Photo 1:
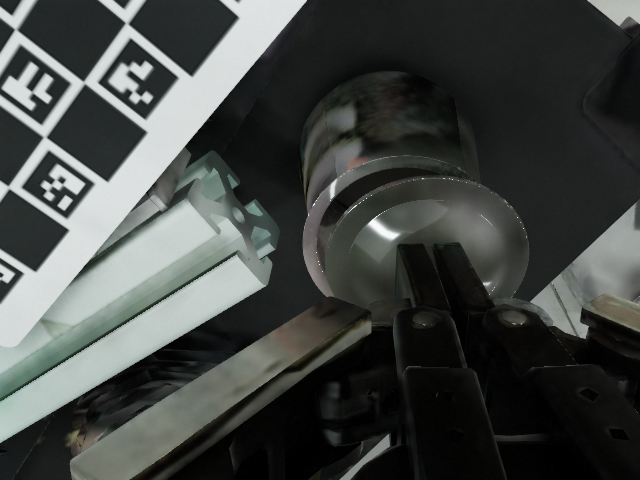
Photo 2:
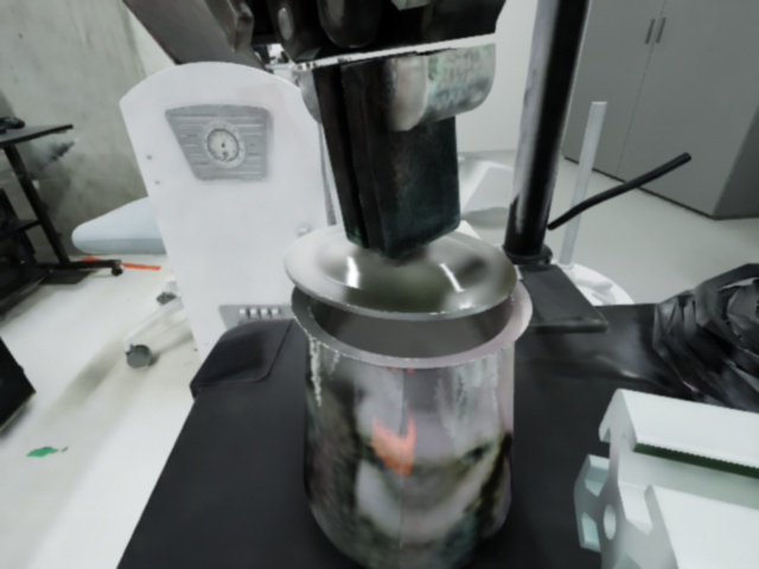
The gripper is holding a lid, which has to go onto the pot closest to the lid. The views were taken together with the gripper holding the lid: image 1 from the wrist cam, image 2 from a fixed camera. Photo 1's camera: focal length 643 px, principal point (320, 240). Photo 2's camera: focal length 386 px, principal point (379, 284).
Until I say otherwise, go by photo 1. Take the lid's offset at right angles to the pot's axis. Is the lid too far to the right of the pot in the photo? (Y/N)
Y
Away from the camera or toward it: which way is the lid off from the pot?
away
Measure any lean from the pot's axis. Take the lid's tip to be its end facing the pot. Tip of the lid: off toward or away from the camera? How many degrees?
Toward, 5°
